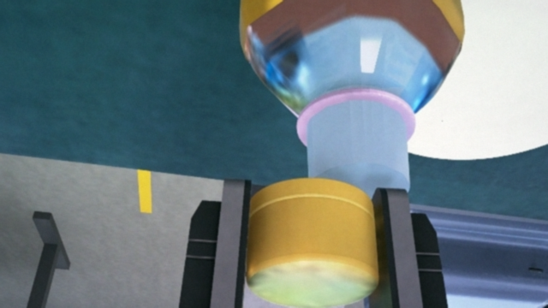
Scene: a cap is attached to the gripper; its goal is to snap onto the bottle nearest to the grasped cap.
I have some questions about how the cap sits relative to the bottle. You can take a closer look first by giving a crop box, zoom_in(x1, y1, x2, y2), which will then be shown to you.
zoom_in(170, 8, 470, 308)
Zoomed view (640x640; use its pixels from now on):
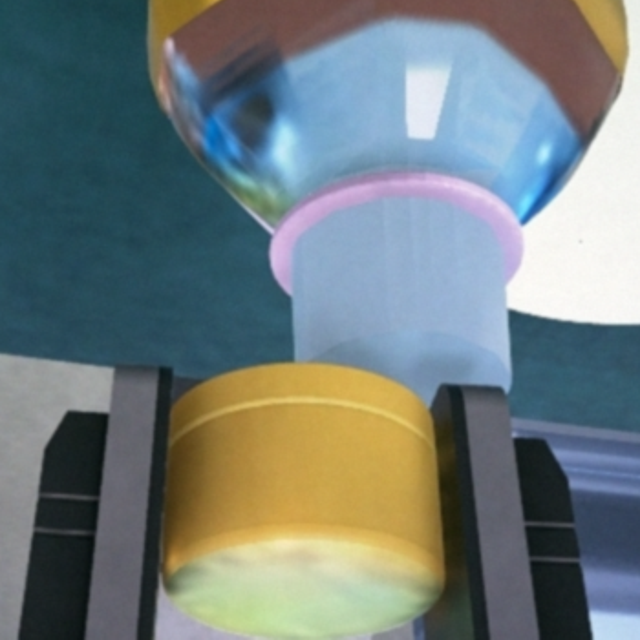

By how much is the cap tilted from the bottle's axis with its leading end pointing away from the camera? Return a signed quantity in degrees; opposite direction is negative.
+1

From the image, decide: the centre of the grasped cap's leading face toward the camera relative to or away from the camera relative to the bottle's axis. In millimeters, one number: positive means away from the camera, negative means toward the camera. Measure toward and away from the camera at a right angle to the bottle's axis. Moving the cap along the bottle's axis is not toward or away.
-5.3

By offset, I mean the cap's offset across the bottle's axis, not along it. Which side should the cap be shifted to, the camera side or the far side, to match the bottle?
The far side, 5.3 mm.

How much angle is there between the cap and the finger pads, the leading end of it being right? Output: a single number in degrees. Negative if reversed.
-1

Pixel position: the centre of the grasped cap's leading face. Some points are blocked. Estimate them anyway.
(298, 429)

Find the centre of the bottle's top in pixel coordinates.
(402, 385)

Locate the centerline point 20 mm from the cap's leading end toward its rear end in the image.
(300, 588)

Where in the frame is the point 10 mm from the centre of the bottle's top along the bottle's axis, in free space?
(406, 457)

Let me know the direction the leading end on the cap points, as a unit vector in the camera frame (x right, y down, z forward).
[0.02, -0.83, 0.56]

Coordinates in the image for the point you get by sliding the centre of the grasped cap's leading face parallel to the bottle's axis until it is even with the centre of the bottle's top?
(298, 366)
